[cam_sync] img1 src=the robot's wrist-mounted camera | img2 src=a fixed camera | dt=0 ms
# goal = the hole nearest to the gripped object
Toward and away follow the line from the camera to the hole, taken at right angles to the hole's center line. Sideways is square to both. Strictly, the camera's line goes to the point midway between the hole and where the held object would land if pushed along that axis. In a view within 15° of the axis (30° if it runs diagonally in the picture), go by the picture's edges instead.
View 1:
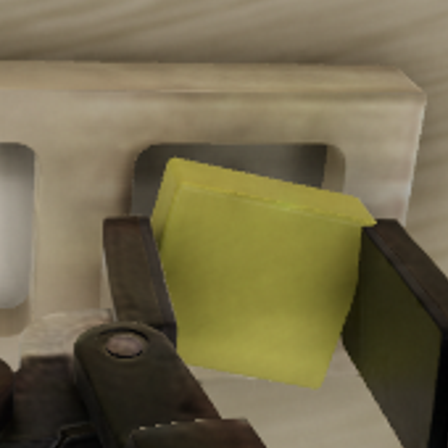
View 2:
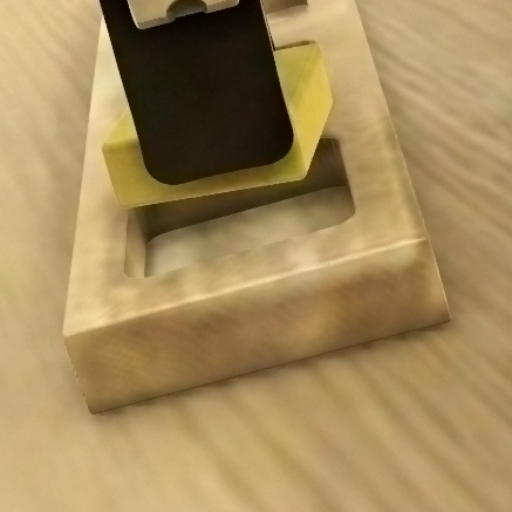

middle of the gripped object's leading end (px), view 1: [238, 258]
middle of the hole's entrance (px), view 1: [232, 242]
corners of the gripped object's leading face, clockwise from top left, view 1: [168, 153], [359, 195], [303, 355], [119, 319]
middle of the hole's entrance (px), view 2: [235, 204]
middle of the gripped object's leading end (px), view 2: [229, 156]
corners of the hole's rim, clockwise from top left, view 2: [128, 190], [338, 131], [358, 219], [122, 283]
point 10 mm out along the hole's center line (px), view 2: [217, 147]
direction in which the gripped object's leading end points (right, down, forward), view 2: [0.27, 0.90, 0.34]
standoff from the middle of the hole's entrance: 7.6 mm
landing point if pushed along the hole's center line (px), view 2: [243, 199]
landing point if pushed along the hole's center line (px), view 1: [227, 235]
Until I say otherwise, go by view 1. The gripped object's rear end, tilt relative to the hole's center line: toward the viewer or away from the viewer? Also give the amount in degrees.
toward, 3.1°
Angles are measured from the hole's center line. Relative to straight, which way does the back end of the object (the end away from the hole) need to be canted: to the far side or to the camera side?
Far side
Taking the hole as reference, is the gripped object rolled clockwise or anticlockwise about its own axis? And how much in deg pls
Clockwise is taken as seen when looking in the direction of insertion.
clockwise, 11.5°
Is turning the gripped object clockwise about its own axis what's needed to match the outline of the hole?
no
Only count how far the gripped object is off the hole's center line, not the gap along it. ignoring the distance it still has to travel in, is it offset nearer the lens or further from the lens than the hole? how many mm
nearer the lens, 1.6 mm
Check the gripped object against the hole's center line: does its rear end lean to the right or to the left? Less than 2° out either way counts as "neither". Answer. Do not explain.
neither
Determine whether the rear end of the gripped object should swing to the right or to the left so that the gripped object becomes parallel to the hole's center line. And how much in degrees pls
right, 1.0°
